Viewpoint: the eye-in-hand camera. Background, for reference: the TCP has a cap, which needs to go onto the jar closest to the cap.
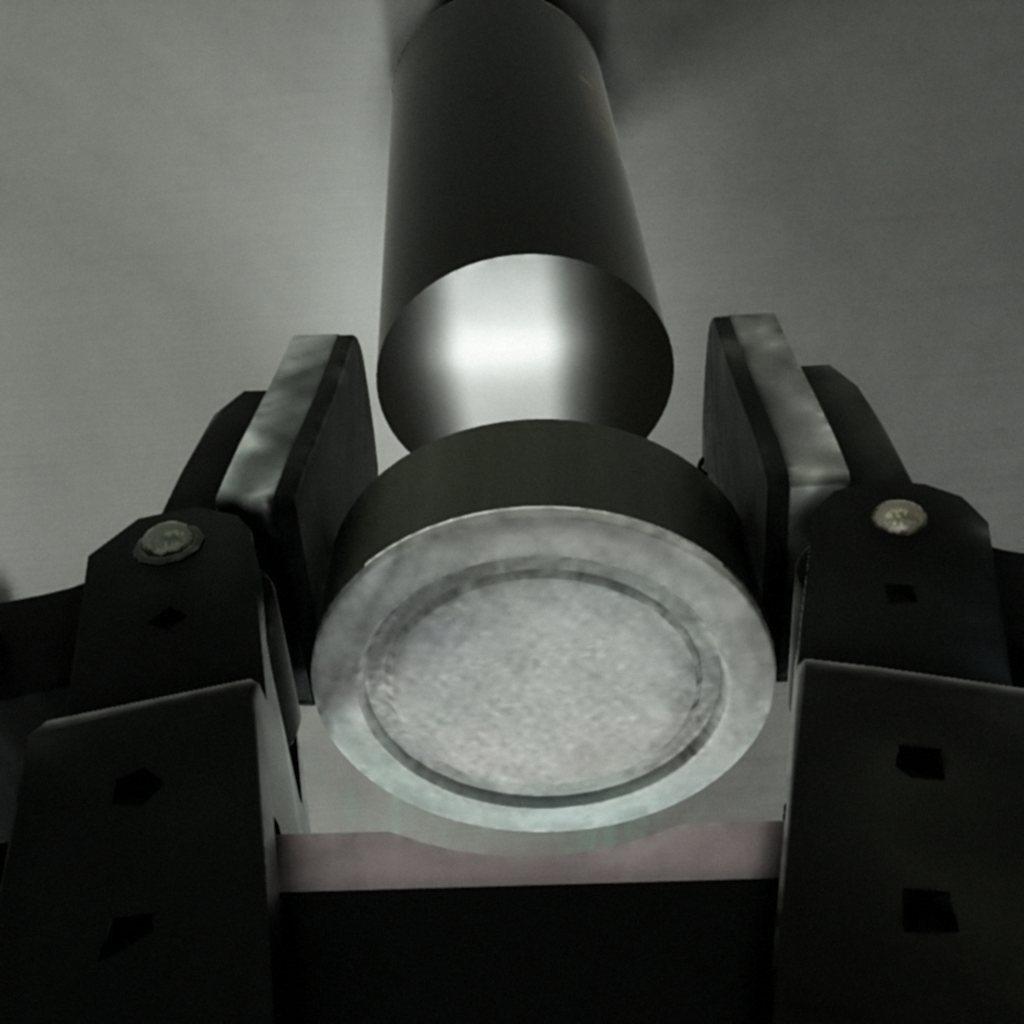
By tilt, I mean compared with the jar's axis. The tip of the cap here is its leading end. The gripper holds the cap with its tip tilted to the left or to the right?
The tip is tilted to the right.
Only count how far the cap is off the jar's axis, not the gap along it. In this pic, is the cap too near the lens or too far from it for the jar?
Too near
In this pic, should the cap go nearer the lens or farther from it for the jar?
Farther
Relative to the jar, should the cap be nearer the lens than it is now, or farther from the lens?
Farther
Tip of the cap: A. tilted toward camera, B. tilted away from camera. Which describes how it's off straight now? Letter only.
B
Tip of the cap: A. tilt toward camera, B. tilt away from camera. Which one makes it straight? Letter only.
A
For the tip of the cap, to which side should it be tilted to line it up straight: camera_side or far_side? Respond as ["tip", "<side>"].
["tip", "camera_side"]
